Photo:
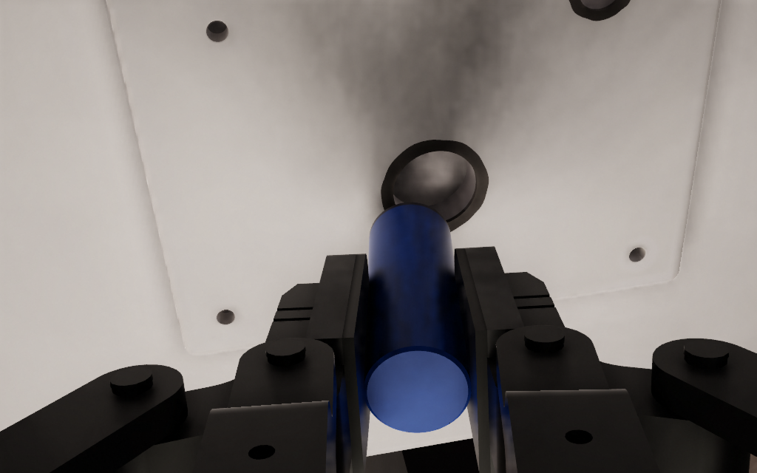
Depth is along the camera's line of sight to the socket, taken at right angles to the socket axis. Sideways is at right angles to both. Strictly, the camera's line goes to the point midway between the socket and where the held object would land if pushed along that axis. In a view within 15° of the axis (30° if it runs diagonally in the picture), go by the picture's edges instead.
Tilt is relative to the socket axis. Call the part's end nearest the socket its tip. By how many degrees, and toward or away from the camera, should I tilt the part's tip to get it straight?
8 degrees, toward the camera.
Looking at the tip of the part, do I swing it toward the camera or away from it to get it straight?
Toward
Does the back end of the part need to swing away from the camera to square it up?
Yes
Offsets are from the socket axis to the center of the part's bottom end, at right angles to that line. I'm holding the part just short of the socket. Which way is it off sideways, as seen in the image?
Left.
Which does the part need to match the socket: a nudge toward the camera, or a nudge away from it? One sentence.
It needs a nudge toward the camera.
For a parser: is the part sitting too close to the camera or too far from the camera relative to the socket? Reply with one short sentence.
It is too far from the camera.
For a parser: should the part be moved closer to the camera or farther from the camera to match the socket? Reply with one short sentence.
It should be moved closer to the camera.
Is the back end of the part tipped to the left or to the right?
left
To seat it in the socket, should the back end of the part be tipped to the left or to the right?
right
